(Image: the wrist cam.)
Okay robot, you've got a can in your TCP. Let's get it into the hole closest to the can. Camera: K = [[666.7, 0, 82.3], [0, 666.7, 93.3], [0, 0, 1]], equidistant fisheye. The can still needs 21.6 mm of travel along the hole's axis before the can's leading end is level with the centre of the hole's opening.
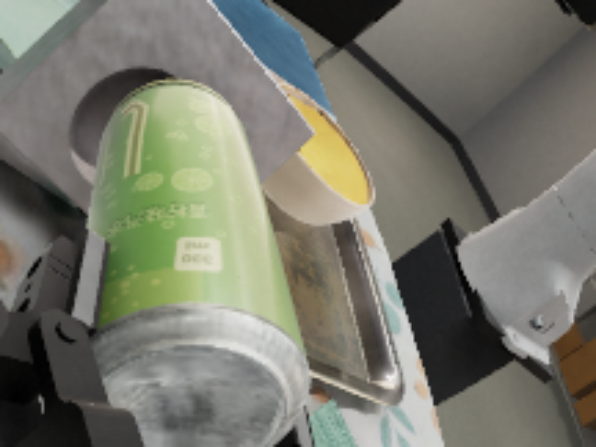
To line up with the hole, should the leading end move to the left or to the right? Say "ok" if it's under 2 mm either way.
left
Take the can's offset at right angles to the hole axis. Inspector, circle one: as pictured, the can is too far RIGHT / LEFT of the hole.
Right
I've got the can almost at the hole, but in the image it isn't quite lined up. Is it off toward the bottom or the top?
top
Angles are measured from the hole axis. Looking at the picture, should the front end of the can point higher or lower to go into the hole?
lower
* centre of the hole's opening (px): (137, 134)
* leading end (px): (173, 143)
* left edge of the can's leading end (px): (104, 140)
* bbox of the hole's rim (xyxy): [69, 67, 202, 196]
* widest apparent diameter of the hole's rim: 138 px
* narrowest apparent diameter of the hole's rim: 124 px
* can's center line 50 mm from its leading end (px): (177, 206)
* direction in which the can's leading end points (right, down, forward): [0.10, -0.36, 0.93]
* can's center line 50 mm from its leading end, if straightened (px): (213, 197)
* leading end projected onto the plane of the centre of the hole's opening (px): (159, 125)
